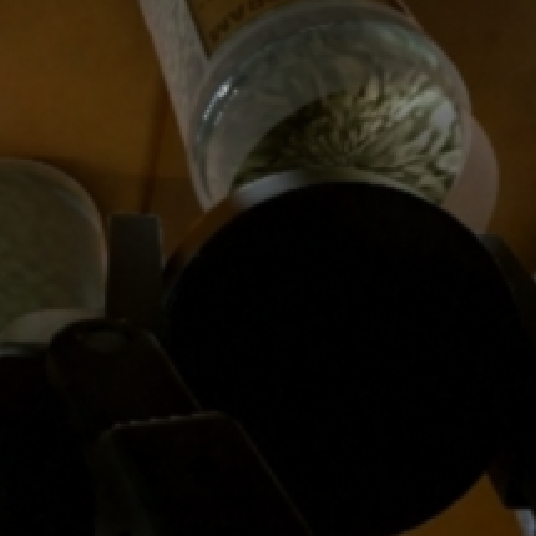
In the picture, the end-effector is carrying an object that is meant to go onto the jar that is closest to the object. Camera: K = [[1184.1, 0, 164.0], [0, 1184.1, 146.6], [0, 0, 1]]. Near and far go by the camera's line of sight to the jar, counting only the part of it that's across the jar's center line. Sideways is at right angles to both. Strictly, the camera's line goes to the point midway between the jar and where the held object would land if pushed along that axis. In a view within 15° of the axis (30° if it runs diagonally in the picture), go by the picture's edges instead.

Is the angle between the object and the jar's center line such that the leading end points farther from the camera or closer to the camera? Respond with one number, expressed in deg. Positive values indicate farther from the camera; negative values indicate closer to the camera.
24
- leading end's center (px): (320, 339)
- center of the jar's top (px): (341, 167)
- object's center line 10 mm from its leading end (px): (338, 363)
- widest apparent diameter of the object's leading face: 350 px
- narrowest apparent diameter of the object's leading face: 334 px
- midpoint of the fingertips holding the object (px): (296, 281)
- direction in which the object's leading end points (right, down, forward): [-0.07, -0.13, 0.99]
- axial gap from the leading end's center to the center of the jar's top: 32 mm
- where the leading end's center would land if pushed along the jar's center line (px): (266, 199)
